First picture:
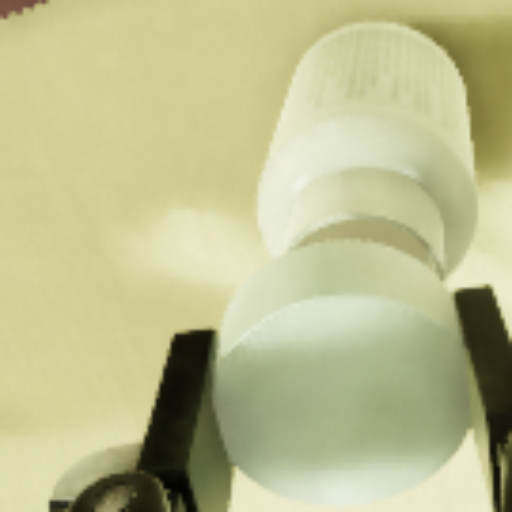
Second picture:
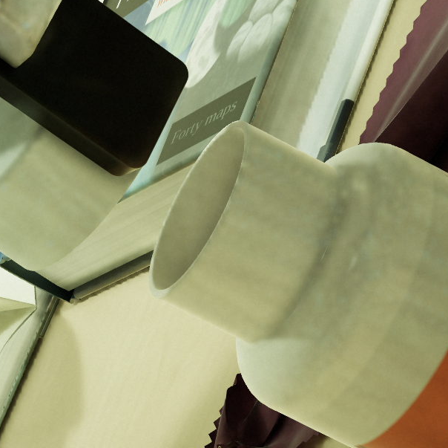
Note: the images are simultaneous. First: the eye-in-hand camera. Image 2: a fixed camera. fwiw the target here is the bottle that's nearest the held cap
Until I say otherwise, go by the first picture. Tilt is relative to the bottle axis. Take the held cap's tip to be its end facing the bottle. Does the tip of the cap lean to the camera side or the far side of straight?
It leans to the far side, by 7°.
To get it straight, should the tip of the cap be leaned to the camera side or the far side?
Lean it 7° to the camera side.
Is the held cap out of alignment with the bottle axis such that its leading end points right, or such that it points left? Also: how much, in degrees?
Left, 5°
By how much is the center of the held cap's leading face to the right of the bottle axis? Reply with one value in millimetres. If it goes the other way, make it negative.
-2.1
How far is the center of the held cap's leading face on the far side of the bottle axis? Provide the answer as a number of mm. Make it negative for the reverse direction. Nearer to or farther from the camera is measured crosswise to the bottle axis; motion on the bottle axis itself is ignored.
+0.3
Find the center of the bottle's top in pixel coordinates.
(361, 284)
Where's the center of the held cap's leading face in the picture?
(344, 346)
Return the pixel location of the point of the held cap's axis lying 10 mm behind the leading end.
(345, 379)
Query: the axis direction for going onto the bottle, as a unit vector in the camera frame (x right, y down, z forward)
[-0.03, -0.56, 0.83]
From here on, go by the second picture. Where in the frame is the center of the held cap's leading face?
(98, 162)
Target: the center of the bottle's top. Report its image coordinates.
(197, 207)
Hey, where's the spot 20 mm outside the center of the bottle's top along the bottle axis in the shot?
(96, 156)
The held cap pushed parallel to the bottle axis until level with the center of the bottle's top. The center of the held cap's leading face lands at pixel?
(192, 210)
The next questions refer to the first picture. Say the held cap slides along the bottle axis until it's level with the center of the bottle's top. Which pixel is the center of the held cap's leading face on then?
(350, 285)
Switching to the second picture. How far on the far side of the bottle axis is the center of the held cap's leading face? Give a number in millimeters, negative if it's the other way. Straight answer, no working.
+2.0
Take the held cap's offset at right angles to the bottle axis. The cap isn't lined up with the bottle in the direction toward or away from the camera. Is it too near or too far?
Too far
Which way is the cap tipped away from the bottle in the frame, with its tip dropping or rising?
dropping
